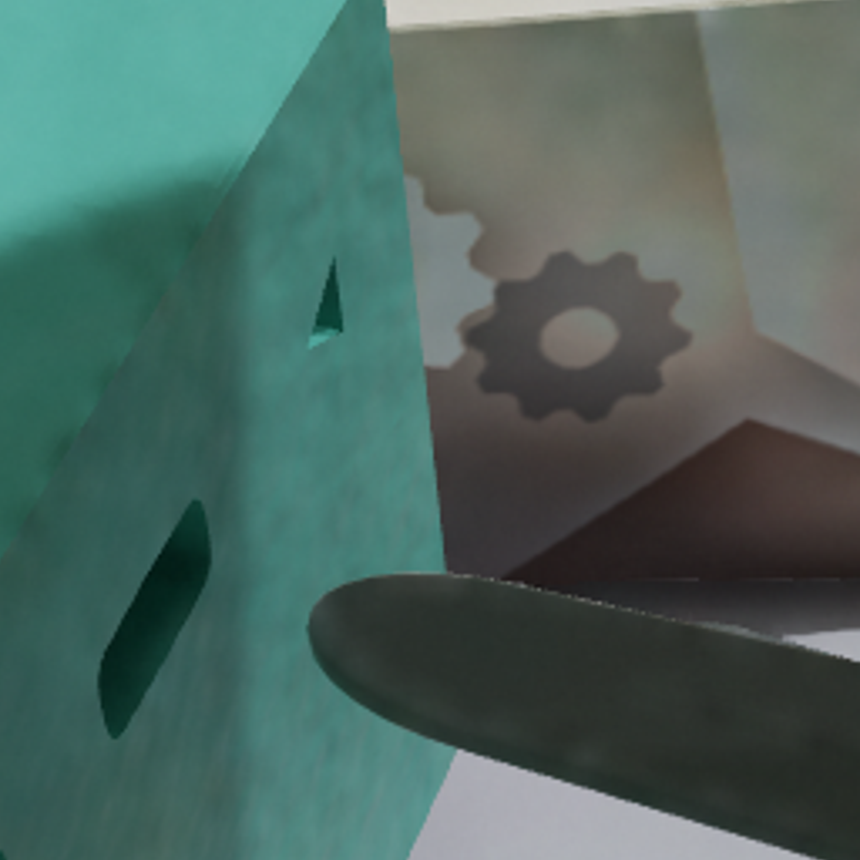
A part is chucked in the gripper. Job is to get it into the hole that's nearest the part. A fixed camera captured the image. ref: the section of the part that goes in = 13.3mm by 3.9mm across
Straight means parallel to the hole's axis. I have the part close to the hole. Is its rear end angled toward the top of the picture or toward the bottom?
Bottom
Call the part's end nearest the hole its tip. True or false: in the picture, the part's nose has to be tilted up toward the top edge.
False
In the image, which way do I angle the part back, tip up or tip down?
Tip down
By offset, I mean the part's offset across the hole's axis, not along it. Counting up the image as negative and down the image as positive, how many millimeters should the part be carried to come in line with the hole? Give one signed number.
+2.3 mm
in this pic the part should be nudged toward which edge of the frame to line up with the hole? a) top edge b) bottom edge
b
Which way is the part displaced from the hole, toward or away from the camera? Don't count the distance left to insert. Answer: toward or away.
toward
